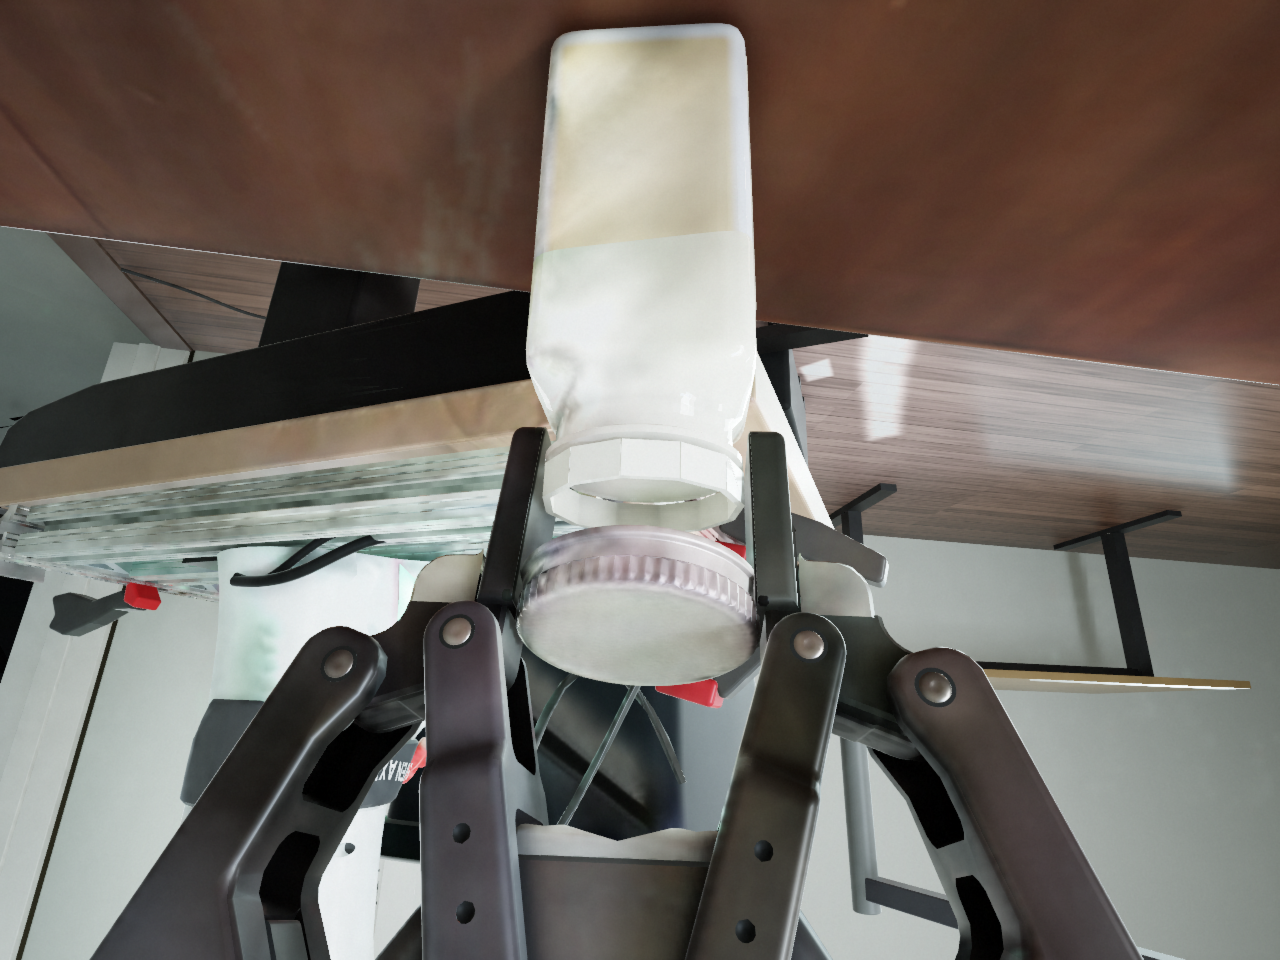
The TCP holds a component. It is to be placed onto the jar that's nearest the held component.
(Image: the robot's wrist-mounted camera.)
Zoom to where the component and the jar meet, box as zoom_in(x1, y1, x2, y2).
zoom_in(510, 350, 930, 770)
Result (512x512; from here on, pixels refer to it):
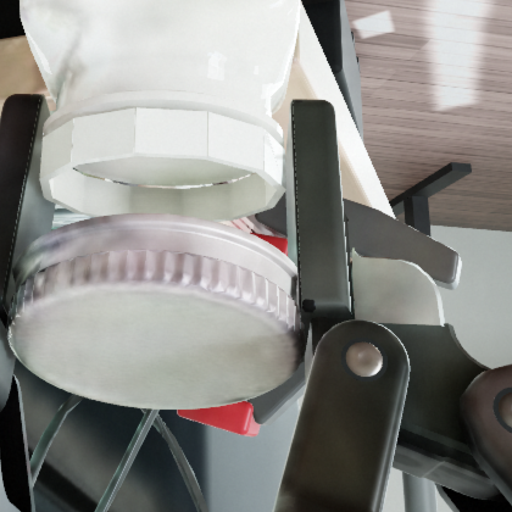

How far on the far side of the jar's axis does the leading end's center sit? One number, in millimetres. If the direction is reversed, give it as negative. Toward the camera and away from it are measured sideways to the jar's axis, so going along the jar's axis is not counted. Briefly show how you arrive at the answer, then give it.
Leading end at [157, 293], jar at [161, 194]
Gap along the axis ≈ 15.5 mm
Pushed straight on, it lands at [160, 194]
Its miss has a component of 0.2 px to the far side
Scale that way ≈ 1.84 px/mm
Offset = 0.2 / 1.84 = 0.1 mm
Answer: +0.1

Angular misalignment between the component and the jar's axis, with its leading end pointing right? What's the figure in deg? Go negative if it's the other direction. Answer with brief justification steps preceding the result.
Leading end at [157, 293]
10 mm back along its center line: [154, 355]
If it were straight, that would be at [155, 361]
The difference has a component of 1.6 px left
At about 6.89 px/mm, that's 1.6 / 6.89 = 0.2 mm
Its back end leans asin(0.2 / 10) = 1° that way, so its leading end points right
Answer: +1

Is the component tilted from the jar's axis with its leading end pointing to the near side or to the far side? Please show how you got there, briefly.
If it were straight, the component would be seen about 80° from end-on
It's seen about 62° from end-on
Its back end leans 80 - 62 = 18° to the near side, so its leading end points to the far side
Answer: far side

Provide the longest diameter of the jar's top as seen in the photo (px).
245 px

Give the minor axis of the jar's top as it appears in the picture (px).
71 px

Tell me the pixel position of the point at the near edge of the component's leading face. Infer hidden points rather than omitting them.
[161, 210]

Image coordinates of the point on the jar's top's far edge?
[160, 225]
